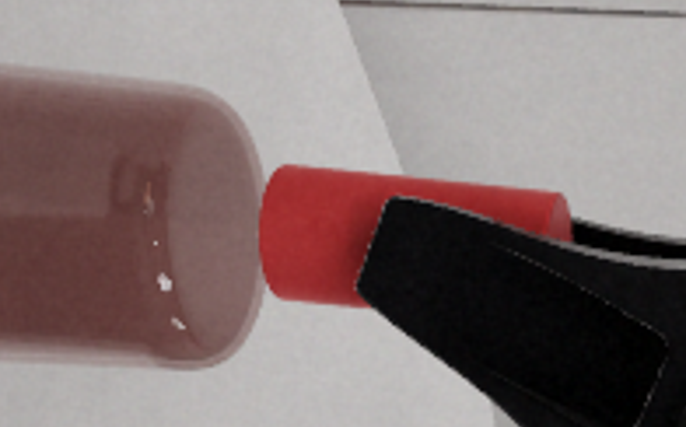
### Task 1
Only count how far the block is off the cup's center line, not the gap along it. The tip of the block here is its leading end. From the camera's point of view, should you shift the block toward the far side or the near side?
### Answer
The far side

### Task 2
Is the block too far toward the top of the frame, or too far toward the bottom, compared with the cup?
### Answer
Too far toward the top

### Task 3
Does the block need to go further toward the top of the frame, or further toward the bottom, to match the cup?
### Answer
Further toward the bottom

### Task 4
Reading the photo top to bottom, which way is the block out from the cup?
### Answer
Toward the top
